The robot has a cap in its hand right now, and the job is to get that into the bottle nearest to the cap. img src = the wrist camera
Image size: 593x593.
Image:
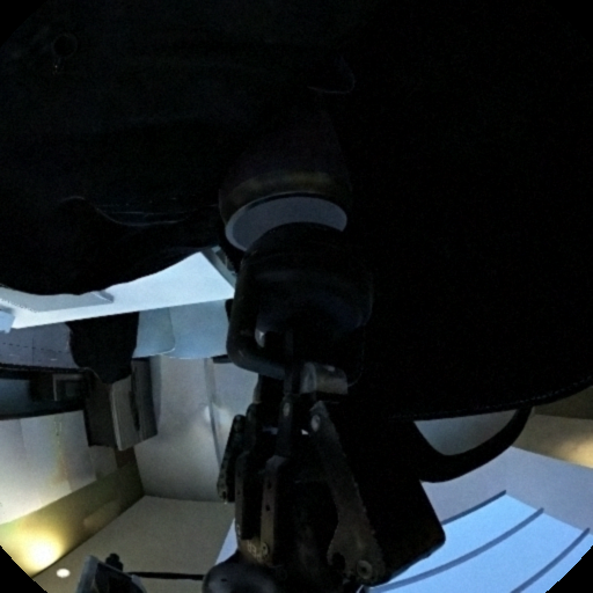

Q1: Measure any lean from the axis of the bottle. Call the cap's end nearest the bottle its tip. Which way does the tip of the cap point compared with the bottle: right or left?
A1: Right

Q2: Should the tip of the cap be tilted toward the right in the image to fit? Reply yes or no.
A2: no

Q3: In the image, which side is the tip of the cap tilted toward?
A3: Right

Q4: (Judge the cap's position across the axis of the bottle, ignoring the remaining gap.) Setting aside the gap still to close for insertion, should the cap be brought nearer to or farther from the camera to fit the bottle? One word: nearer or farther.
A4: nearer

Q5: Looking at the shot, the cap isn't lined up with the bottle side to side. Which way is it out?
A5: Right

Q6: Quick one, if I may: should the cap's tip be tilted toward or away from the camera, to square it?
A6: Toward
